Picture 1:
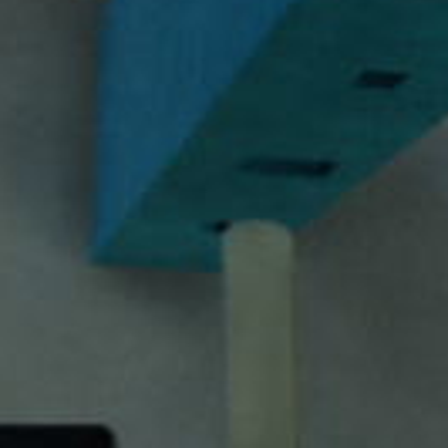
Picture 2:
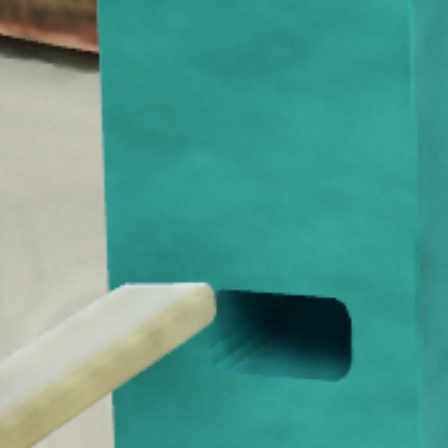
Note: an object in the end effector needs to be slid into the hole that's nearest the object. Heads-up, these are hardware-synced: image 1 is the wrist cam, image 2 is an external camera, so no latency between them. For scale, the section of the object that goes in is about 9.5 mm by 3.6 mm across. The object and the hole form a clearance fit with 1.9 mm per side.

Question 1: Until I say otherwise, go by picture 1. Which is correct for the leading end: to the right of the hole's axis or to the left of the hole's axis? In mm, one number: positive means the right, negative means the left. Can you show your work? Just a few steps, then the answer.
Leading end at (257, 222), hole at (285, 167)
Gap along the axis ≈ 9.5 mm
Pushed straight in, it lands at (256, 152)
Its miss has a component of 28.7 px to the left
Scale that way ≈ 7.35 px/mm
Offset = 28.7 / 7.35 = 3.9 mm
Answer: -3.9
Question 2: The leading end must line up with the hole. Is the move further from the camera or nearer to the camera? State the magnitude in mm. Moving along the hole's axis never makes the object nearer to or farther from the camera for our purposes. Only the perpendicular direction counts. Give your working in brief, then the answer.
Picture 1: leading end at (257, 222), hole at (285, 167)
Picture 2: leading end at (173, 299), hole at (279, 335)
Let g be the gap along the axis, d the offset away from picture 1's camera, and s the offset to the right in picture 1
s ≈ -3.9 mm
In picture 1 it looks 7.2 mm out along the axis: 0.96 g + 0.29 d = 7.2
In picture 2 it looks -7.7 mm across the axis (down is positive): 0.94 d + 0.34 s = -7.7
Solving: g = 9.5 mm, d = -6.8 mm
Answer: 6.8 mm further
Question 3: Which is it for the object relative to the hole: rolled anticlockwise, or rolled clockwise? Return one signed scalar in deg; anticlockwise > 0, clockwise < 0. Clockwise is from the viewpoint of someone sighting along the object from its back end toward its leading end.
+5
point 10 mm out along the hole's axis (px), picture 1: (287, 238)
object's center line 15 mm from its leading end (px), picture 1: (259, 337)
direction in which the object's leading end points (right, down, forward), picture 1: [0.01, -0.93, 0.37]
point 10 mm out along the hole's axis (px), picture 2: (235, 366)
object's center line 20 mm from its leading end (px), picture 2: (79, 361)
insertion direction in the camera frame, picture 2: [0.33, -0.24, 0.91]
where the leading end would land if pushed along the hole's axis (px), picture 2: (216, 270)
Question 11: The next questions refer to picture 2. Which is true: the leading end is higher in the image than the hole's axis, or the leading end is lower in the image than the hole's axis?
higher
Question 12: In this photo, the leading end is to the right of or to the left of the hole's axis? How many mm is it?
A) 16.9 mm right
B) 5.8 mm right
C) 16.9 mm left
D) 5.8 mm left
D
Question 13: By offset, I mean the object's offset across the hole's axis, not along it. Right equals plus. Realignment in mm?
5.8 mm
